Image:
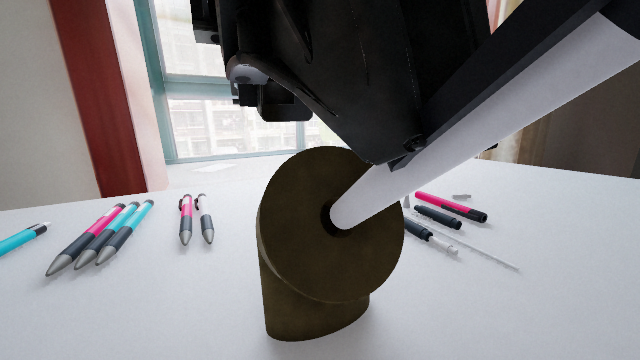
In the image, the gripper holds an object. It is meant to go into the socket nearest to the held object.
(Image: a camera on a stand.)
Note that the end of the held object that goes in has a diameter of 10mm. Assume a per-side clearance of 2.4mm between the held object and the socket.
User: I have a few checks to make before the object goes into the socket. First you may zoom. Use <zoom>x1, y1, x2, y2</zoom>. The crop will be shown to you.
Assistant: <zoom>280, 140, 430, 290</zoom>
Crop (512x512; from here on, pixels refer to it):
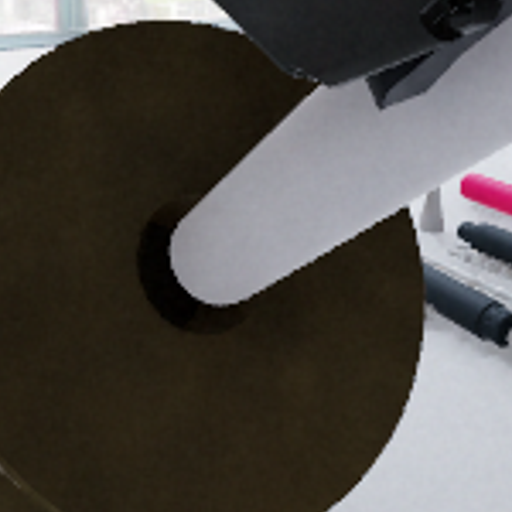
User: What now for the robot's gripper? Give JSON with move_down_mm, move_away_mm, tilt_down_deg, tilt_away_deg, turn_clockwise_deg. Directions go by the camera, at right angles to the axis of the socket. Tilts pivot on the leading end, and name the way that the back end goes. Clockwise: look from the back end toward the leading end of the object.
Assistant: {"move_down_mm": 0.2, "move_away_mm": 0.1, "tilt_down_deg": 9, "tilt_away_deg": -1, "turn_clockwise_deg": 0}
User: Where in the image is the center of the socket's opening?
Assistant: (204, 262)
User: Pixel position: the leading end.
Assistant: (215, 257)
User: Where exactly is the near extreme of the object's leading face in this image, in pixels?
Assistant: (171, 271)
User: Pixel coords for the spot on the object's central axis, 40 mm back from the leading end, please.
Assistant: (474, 58)
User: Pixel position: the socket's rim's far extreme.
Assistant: (264, 242)
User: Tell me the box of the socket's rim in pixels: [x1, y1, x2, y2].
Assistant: [137, 193, 267, 335]
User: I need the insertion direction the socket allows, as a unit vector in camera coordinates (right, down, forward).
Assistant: [-0.31, 0.27, 0.91]
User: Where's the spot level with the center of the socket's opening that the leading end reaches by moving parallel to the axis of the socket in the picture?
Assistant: (203, 260)
